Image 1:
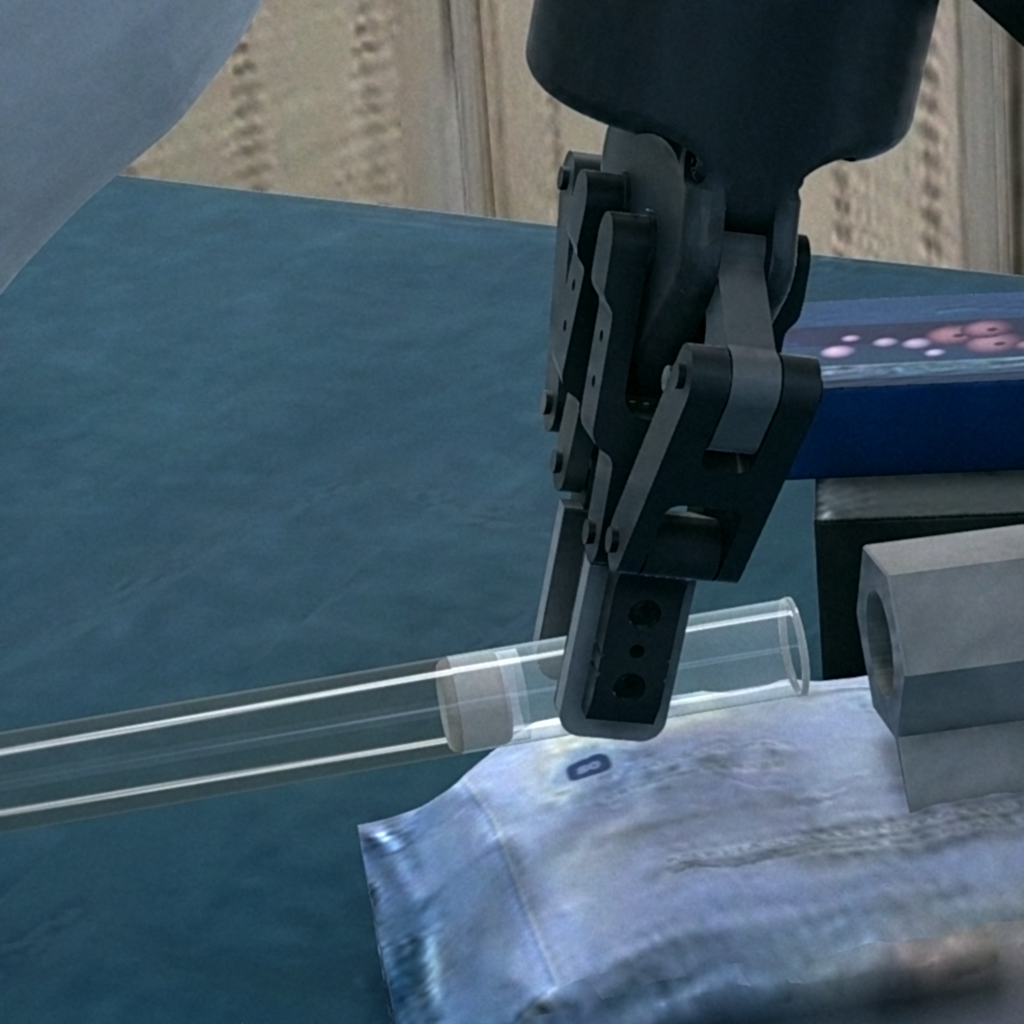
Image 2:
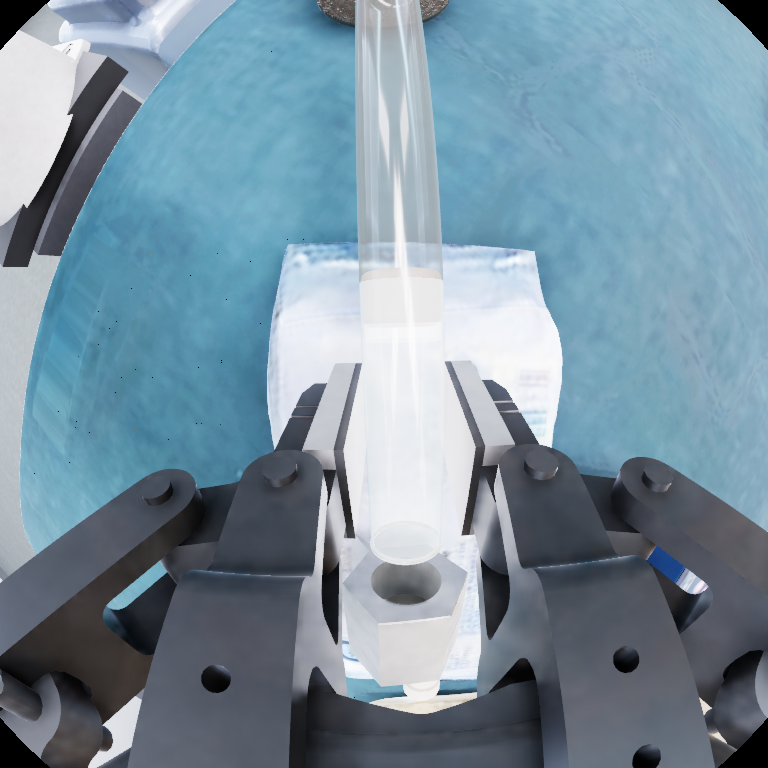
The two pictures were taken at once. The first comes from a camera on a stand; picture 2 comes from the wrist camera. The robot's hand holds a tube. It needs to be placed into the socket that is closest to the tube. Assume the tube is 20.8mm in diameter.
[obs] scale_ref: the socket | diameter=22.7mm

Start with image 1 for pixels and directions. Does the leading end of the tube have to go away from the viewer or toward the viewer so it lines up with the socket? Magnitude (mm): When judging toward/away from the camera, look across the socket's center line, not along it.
away, 1.3 mm

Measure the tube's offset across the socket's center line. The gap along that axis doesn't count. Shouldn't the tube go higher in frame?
No

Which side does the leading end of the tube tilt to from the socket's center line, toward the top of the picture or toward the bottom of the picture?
up

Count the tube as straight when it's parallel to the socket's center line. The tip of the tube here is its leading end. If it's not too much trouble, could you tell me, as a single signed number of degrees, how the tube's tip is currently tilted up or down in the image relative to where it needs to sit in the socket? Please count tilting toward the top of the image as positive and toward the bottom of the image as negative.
+2°

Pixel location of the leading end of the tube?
x=797, y=646

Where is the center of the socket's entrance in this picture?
x=879, y=643

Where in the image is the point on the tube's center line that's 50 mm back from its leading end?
x=558, y=687

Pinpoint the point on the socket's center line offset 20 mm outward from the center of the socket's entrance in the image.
x=784, y=656

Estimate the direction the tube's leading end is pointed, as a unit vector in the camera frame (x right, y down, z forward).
[0.98, -0.16, 0.11]

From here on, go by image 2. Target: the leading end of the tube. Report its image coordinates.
x=405, y=543

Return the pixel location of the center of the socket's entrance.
x=406, y=579

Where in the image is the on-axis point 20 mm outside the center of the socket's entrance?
x=407, y=531

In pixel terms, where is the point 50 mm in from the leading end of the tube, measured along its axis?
x=403, y=371

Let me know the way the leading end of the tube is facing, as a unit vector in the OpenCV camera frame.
[0.03, 0.98, 0.19]

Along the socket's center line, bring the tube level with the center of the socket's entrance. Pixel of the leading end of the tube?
x=404, y=583

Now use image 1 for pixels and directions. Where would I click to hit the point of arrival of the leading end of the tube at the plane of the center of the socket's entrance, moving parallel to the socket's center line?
x=880, y=635
